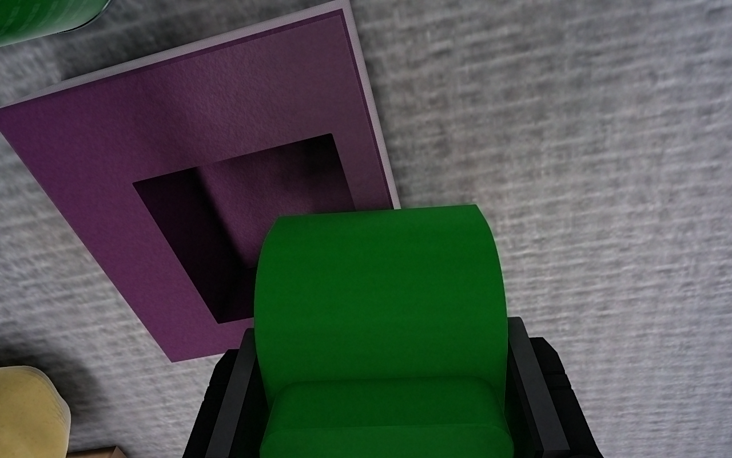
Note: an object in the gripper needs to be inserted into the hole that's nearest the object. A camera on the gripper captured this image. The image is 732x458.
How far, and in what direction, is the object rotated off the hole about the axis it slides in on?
10 degrees clockwise
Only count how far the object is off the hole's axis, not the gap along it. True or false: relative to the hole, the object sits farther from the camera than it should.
True
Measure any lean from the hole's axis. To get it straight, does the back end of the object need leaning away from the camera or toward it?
Away from the camera
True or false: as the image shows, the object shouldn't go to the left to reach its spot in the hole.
False
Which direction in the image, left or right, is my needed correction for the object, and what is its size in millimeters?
Left, 39 mm
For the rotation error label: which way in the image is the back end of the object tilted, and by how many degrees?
Left, 3°
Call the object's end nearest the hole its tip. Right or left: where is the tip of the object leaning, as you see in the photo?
right
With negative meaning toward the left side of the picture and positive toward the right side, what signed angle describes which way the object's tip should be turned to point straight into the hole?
-3°
